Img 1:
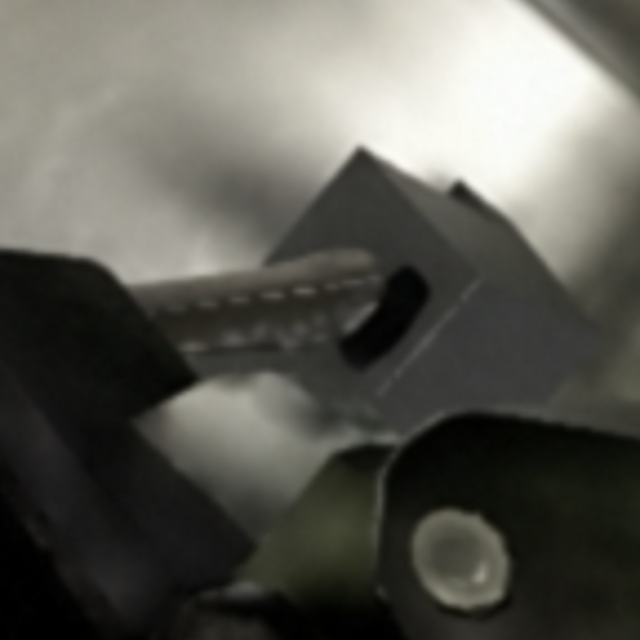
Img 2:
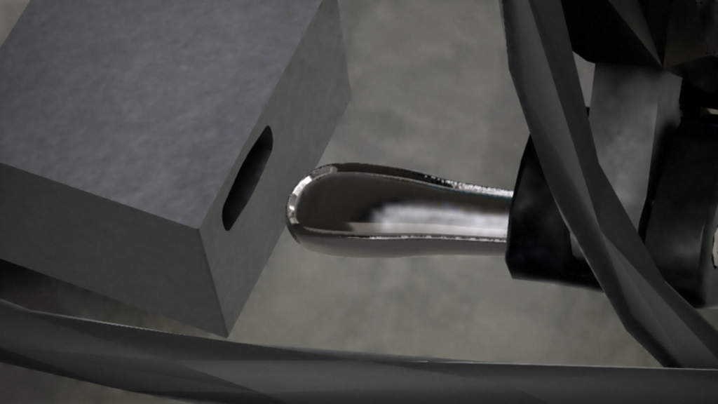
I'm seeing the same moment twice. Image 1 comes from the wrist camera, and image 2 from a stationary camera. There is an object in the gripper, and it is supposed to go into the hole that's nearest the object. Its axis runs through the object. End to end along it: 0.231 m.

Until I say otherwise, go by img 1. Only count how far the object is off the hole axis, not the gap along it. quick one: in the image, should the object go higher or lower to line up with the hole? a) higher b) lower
b

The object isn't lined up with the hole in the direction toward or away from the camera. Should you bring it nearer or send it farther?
Farther

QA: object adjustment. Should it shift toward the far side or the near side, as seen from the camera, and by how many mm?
Far side, 1.8 mm

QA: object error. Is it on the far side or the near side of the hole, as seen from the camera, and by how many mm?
Near side, 1.8 mm

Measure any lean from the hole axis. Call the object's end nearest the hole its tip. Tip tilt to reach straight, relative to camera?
21° toward the camera.

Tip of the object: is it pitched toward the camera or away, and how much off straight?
Away, 21°

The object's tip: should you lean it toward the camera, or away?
toward

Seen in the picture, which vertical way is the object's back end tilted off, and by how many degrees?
Down, 9°

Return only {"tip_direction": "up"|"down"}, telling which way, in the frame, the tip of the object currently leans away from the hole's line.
{"tip_direction": "up"}

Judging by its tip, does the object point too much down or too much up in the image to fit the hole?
up
